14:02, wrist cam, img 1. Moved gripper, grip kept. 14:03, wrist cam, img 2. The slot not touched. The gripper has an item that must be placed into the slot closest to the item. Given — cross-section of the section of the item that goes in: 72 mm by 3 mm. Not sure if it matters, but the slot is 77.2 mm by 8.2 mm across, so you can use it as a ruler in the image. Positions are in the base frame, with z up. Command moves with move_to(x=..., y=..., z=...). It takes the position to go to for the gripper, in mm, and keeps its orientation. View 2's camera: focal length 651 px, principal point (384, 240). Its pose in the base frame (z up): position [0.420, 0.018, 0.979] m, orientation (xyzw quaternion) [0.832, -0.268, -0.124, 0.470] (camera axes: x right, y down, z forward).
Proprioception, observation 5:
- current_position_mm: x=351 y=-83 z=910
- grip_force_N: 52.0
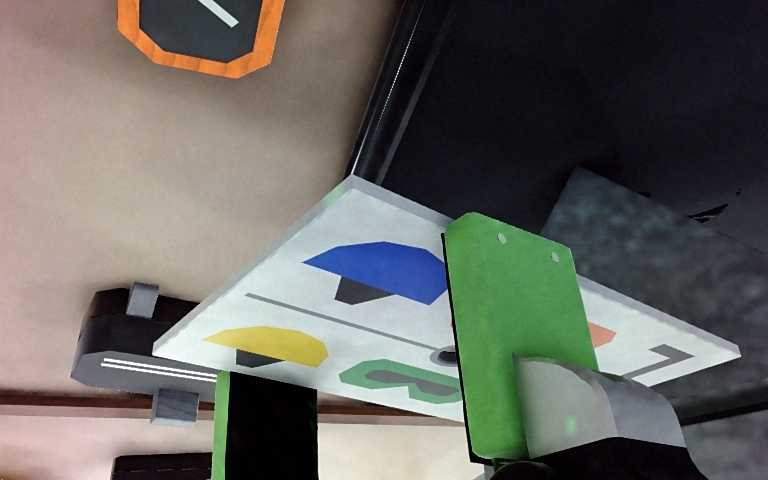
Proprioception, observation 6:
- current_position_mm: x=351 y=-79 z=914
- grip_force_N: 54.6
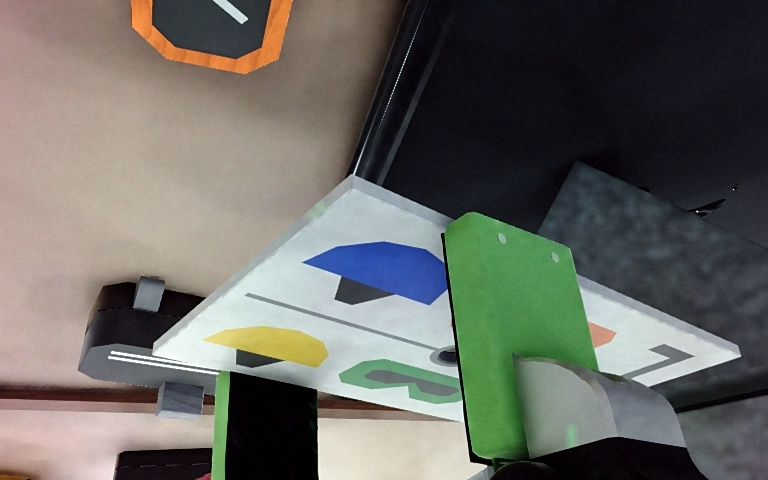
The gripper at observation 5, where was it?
x=351 y=-83 z=910
